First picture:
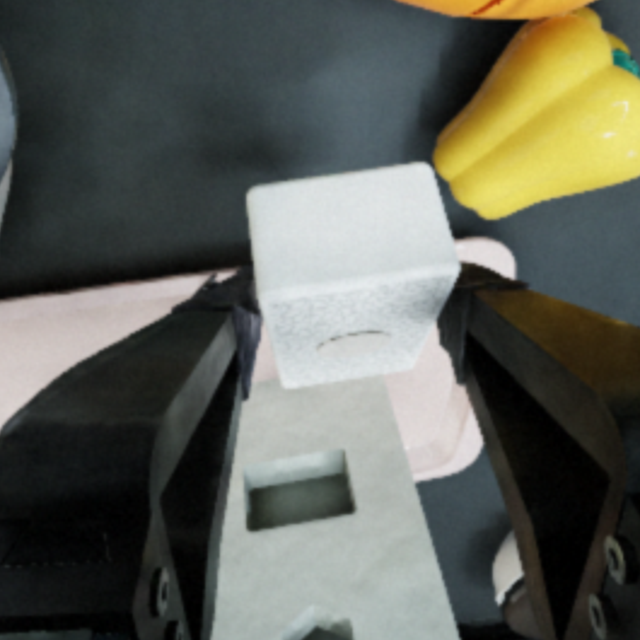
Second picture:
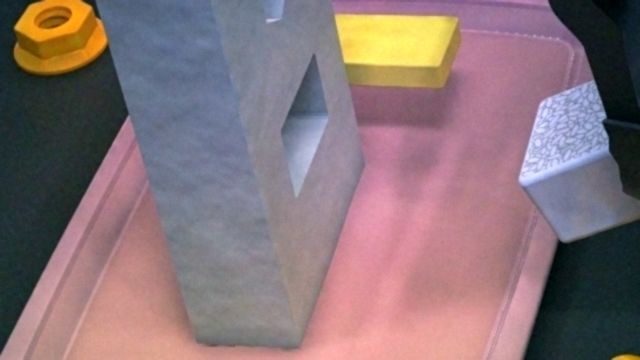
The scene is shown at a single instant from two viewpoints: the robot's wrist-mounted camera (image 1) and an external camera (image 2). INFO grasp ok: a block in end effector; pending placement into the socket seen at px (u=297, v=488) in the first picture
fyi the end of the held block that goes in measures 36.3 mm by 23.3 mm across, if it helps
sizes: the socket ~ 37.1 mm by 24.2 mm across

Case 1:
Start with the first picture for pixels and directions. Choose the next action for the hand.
Tilt the block's rear end 25° away from the camera, pivoting on its leading end. Shift the block 18.8 mm left and 0.8 mm towards the camera. Then guide it straight in.
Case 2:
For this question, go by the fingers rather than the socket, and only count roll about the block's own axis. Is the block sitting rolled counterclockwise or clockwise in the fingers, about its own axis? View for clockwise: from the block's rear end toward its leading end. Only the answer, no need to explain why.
counterclockwise
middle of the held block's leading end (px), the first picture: [342, 339]
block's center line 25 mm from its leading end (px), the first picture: [343, 309]
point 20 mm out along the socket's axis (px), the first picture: [292, 455]
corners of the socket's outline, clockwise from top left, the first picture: [242, 465], [344, 448], [357, 513], [246, 533]
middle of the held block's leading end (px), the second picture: [548, 173]
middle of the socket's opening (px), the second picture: [305, 124]
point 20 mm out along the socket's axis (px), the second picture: [373, 126]
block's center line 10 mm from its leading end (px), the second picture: [581, 161]
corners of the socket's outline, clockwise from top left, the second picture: [314, 51], [329, 117], [296, 199], [280, 132]
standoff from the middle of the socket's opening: 72.5 mm
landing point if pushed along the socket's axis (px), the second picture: [288, 166]
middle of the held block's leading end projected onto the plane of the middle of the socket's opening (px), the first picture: [351, 479]
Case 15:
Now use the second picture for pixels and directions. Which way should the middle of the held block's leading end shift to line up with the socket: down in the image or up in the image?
up
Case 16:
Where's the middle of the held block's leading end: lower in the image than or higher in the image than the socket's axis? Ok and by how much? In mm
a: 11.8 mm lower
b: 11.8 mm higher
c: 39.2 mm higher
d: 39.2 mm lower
a
